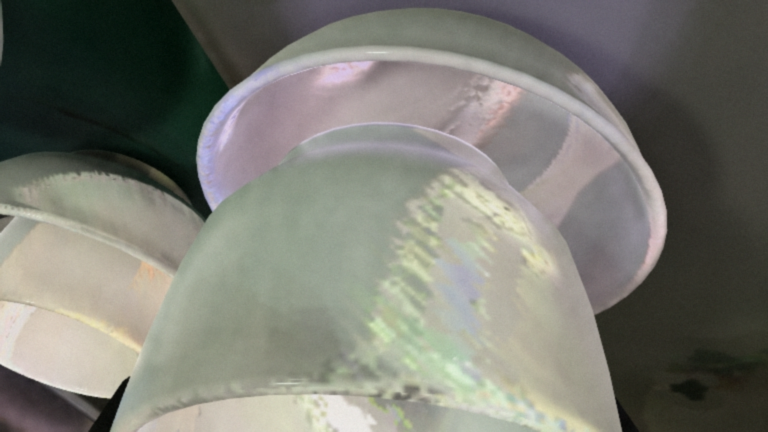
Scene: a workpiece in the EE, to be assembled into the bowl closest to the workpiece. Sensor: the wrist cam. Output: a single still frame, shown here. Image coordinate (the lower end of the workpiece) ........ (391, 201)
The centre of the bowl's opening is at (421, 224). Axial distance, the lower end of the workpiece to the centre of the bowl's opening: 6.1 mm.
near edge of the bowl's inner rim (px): (460, 71)
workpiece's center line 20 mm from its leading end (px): (382, 302)
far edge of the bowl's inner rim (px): (396, 322)
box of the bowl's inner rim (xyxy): [207, 63, 649, 332]
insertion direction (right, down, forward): [0.20, -0.81, 0.56]
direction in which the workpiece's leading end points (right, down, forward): [0.07, -0.82, 0.57]
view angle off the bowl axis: 56 degrees
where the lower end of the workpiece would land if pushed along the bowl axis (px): (397, 173)

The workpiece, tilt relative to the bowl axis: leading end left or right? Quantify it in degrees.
left, 7 degrees

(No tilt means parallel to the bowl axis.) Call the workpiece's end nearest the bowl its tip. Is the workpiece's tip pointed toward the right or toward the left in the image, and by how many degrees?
Toward the left, 7°

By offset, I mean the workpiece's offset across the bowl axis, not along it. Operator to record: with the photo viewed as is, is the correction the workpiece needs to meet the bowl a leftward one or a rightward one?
Rightward

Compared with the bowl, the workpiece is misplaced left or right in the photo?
Left

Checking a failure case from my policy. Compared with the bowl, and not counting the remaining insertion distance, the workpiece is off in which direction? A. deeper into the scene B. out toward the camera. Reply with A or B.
B

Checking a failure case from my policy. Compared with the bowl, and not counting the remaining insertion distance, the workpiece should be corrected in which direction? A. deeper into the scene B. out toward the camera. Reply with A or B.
A

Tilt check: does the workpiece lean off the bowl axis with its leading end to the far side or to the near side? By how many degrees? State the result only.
far side, 1 degree
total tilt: 7 degrees
